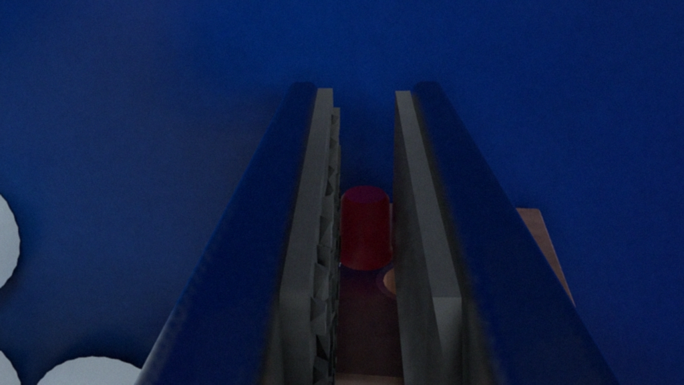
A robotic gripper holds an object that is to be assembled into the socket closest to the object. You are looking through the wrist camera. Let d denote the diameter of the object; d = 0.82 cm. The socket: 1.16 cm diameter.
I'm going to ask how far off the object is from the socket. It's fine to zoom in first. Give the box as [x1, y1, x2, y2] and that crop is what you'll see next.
[210, 85, 510, 385]
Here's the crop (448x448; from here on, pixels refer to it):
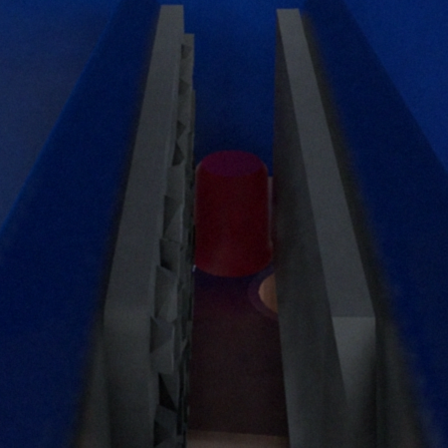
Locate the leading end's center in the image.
(231, 254)
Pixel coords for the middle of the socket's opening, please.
(317, 292)
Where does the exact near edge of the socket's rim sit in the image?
(319, 322)
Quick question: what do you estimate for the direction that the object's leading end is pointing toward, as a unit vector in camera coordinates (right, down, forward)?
[0.01, 0.90, 0.43]
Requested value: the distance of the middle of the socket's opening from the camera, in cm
9.8 cm
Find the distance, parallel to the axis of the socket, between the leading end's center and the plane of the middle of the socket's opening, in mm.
4.3 mm
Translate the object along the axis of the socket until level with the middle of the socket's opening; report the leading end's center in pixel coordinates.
(231, 293)
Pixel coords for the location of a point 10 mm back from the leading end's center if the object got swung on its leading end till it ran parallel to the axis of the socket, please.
(230, 160)
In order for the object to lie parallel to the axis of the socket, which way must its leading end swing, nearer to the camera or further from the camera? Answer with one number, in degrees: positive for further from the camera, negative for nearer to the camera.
-4
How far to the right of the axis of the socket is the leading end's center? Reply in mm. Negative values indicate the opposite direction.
-8.6
